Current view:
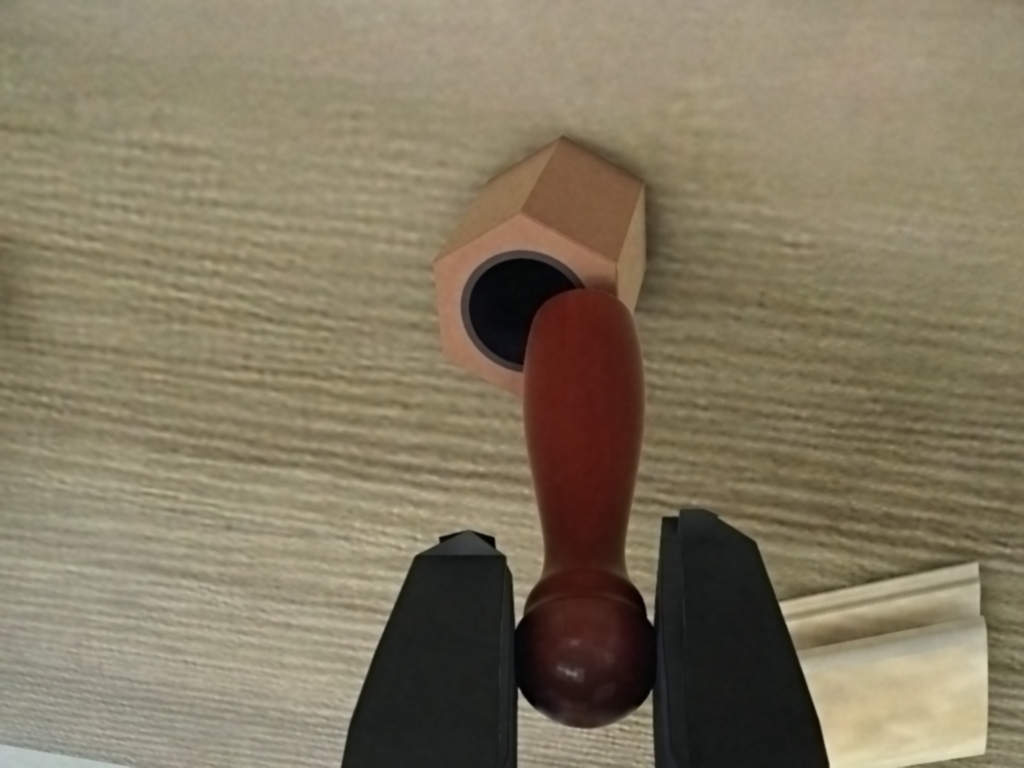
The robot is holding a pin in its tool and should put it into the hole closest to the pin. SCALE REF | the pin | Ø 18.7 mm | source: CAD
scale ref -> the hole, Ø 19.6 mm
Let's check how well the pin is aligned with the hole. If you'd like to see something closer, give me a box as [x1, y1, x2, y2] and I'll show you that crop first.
[410, 240, 880, 710]
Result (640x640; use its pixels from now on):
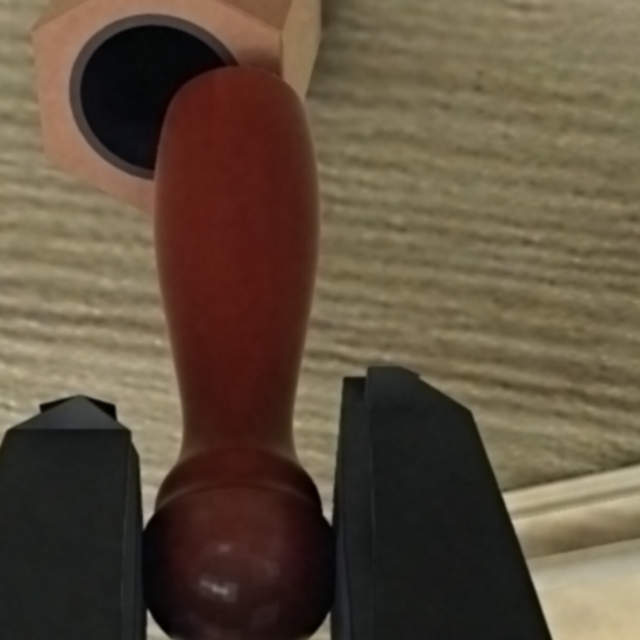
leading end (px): (236, 119)
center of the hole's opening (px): (158, 99)
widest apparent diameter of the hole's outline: 160 px
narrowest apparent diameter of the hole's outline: 142 px
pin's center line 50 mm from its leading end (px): (237, 445)
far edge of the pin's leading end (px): (211, 170)
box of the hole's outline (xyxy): [80, 24, 237, 171]
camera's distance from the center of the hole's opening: 20.0 cm
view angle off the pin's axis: 39°
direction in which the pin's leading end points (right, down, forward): [0.04, -0.66, 0.75]
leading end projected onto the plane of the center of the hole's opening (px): (240, 106)
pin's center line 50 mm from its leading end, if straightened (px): (156, 348)
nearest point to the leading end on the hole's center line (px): (152, 113)

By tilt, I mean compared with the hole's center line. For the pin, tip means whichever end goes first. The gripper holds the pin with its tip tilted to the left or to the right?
The tip is tilted to the left.

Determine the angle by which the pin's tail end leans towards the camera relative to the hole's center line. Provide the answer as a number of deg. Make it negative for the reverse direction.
-10

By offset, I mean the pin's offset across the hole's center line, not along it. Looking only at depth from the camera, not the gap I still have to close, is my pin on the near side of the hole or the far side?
It's on the near side.

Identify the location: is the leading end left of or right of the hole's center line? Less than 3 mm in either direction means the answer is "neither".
right

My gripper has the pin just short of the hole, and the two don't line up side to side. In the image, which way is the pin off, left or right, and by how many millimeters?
Right, 9.6 mm
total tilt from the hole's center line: 16°
